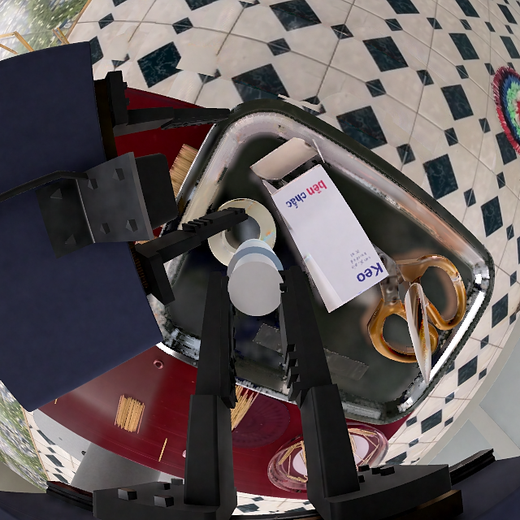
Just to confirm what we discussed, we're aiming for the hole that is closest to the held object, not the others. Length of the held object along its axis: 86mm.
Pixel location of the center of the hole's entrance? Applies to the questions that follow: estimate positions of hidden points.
[241, 234]

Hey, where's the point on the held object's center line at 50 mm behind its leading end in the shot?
[255, 269]

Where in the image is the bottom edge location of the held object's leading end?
[254, 273]

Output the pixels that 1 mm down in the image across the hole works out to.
1.5

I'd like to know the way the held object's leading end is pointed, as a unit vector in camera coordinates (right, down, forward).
[-0.02, -0.13, 0.99]

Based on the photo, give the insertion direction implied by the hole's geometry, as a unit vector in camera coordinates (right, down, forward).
[-0.03, -0.22, 0.97]

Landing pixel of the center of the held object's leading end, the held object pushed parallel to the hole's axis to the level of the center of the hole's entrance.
[254, 249]

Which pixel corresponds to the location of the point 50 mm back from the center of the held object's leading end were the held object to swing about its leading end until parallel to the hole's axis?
[255, 279]

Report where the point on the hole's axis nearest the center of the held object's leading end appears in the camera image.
[240, 238]

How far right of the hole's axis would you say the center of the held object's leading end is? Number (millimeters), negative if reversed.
8.8

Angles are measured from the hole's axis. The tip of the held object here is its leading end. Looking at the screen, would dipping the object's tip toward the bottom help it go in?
No

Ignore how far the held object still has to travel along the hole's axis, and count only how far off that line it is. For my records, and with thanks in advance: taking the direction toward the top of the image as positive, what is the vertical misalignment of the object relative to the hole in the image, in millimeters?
-10.7 mm

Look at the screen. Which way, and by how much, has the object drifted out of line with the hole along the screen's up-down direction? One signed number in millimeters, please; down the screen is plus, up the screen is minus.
+10.7 mm
